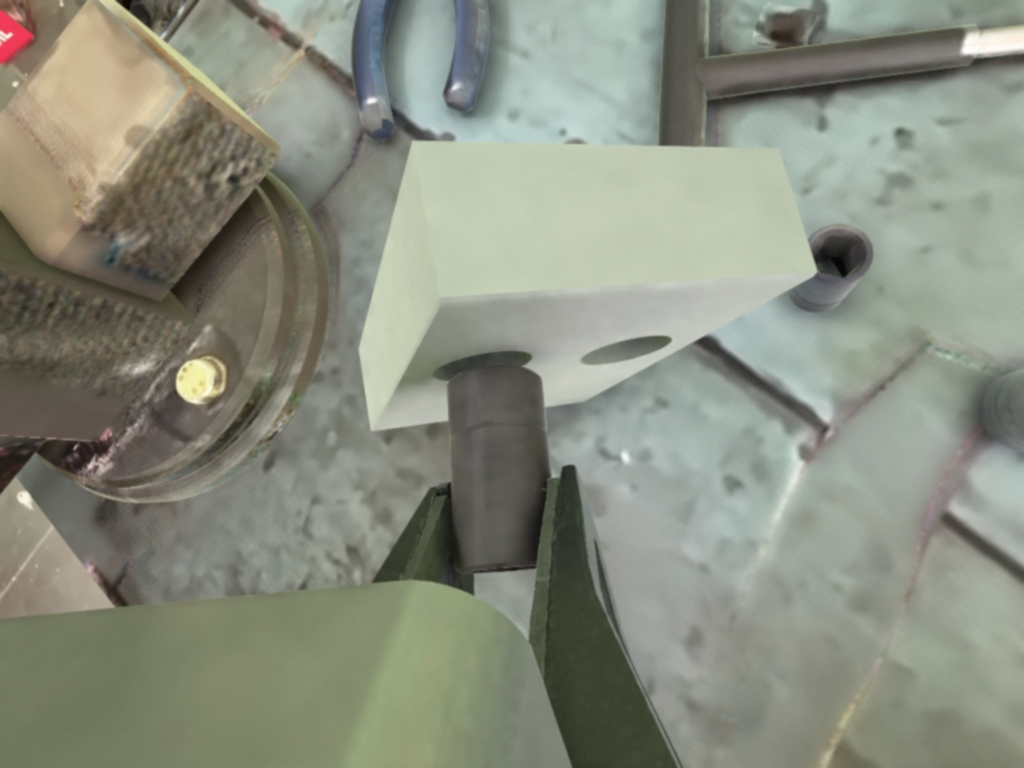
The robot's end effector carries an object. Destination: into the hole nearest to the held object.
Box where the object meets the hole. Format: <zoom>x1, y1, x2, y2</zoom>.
<zoom>320, 280, 630, 590</zoom>
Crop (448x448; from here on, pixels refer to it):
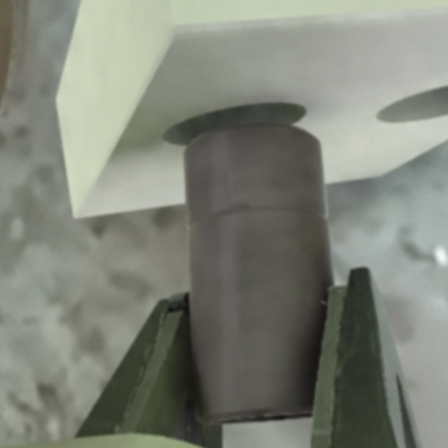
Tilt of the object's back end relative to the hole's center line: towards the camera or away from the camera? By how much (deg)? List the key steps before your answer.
If it were straight, the object would be seen about 78° from end-on
It's seen about 70° from end-on
Its back end leans 78 - 70 = 8° towards the camera, so its leading end points away from the camera
Answer: towards, 8°
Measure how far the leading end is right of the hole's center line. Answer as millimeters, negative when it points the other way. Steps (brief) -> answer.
Leading end at (252, 145), hole at (235, 125)
Gap along the axis ≈ 4.3 mm
Pushed straight in, it lands at (247, 119)
Its miss has a component of 12.6 px right
Scale that way ≈ 6.11 px/mm
Offset = 12.6 / 6.11 = 2.1 mm
Answer: 2.1
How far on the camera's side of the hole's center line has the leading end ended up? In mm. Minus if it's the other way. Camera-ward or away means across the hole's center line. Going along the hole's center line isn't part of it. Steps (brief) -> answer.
Leading end at (252, 145), hole at (235, 125)
Gap along the axis ≈ 4.3 mm
Pushed straight in, it lands at (247, 119)
Its miss has a component of 3.3 px towards the camera
Scale that way ≈ 1.45 px/mm
Offset = 3.3 / 1.45 = 2.3 mm
Answer: 2.3
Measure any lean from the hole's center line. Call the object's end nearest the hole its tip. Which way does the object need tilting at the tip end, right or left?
Left
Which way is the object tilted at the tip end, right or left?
Right
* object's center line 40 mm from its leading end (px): (270, 401)
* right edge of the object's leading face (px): (320, 139)
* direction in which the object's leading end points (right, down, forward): [-0.08, -0.94, 0.33]
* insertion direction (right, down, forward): [-0.19, -0.96, 0.20]
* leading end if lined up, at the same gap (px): (240, 150)
